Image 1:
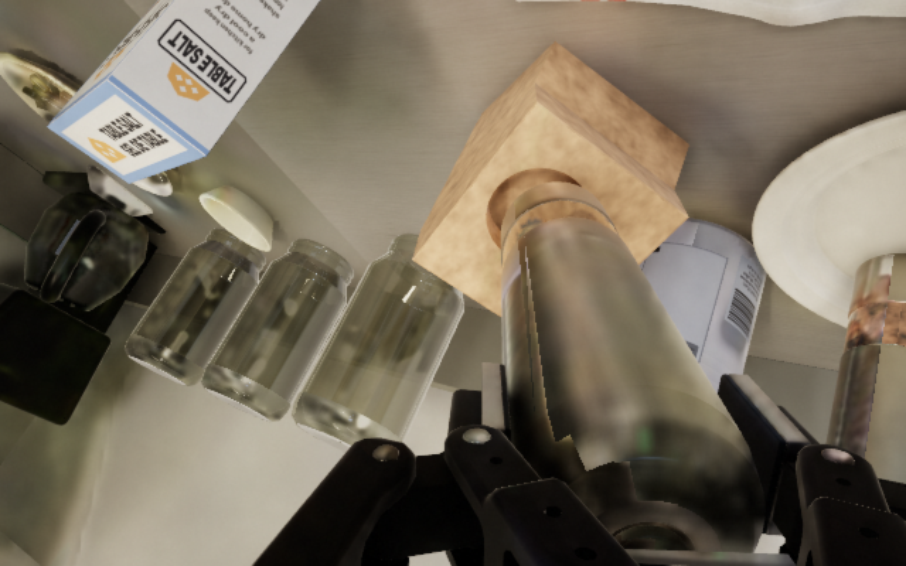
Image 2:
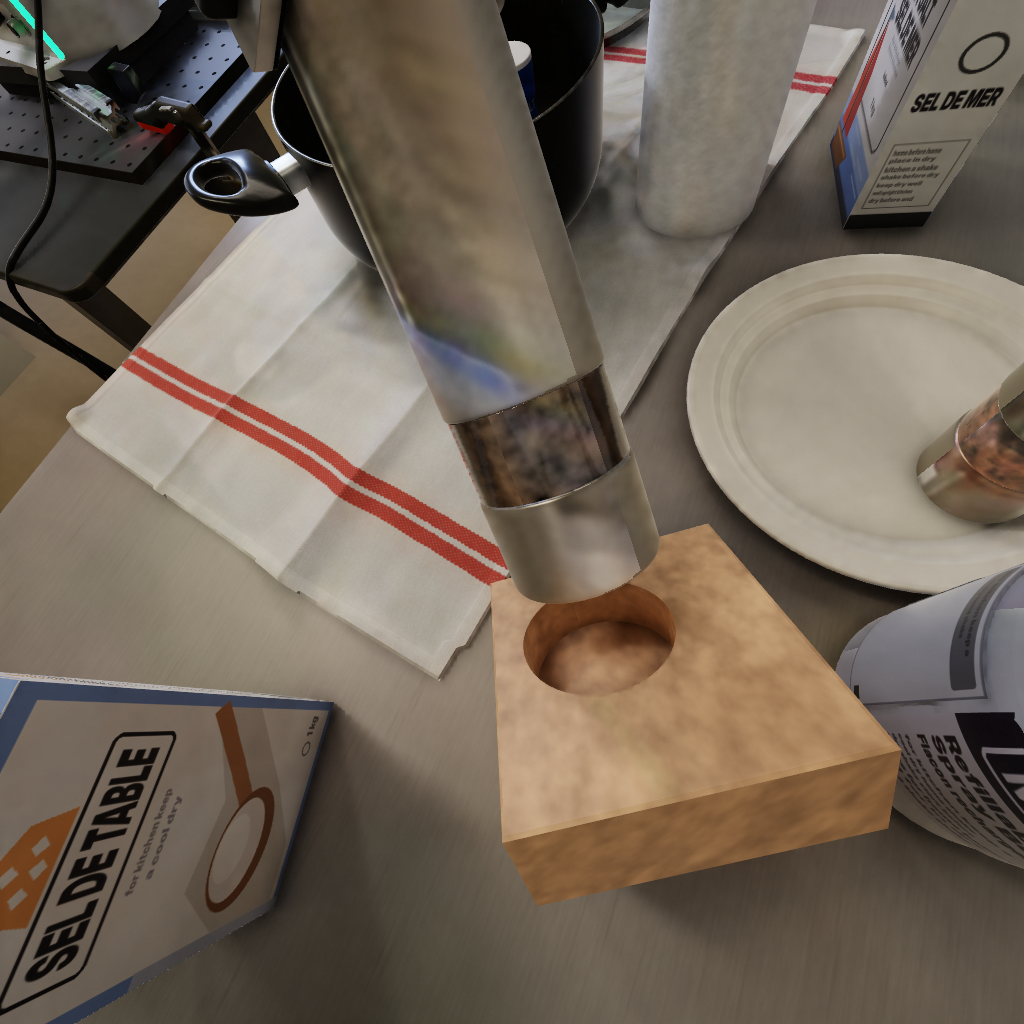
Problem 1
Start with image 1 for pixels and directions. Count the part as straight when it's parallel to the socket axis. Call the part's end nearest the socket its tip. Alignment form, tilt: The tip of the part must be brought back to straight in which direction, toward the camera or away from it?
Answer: The tip must be brought back 10° toward the camera.

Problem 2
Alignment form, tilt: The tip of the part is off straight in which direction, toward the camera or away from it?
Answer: The tip is off straight by 10° away from the camera.

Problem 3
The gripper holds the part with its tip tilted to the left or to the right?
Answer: The tip is tilted to the left.

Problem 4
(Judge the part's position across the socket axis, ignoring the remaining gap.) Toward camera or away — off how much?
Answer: 3.2 mm toward the camera.

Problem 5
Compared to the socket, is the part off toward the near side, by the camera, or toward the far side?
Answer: Toward the near side, 3.2 mm.

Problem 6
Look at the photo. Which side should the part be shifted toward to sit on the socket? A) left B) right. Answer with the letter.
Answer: A

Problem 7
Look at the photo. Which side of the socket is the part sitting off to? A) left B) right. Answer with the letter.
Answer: B
